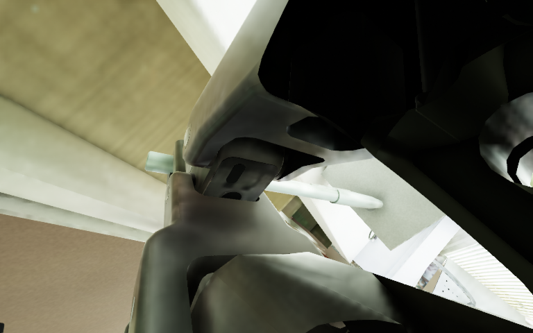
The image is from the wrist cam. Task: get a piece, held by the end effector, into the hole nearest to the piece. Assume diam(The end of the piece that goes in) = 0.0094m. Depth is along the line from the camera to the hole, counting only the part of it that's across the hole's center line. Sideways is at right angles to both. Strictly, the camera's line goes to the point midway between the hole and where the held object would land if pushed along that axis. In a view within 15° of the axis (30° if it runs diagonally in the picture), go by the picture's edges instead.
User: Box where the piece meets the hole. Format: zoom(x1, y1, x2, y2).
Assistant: zoom(330, 170, 430, 270)
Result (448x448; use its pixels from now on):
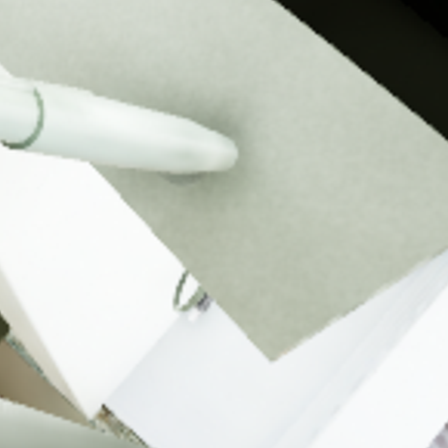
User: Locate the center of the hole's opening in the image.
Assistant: (179, 156)
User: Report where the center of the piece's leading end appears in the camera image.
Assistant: (220, 153)
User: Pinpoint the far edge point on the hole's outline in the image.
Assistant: (154, 169)
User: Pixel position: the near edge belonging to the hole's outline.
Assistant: (205, 143)
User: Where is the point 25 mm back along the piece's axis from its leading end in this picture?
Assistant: (127, 135)
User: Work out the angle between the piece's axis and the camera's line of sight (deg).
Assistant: 32
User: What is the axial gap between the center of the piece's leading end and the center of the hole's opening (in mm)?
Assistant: 1.9
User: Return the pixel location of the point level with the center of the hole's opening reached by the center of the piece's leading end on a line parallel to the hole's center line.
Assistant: (223, 151)
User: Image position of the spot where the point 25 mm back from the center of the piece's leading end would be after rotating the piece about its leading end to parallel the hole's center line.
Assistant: (171, 177)
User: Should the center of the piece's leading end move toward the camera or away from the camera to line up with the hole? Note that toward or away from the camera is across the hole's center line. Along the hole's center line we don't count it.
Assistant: away
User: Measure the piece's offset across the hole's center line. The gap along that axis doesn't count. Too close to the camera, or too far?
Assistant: Too close.
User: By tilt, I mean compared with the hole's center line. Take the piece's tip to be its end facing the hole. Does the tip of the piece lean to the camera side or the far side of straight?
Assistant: It leans to the camera side, by 7°.
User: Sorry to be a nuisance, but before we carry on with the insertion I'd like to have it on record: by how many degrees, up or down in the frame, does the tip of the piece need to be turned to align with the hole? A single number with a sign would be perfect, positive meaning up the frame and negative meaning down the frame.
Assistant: +20°
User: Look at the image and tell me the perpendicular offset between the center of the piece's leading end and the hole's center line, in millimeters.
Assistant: 7.5
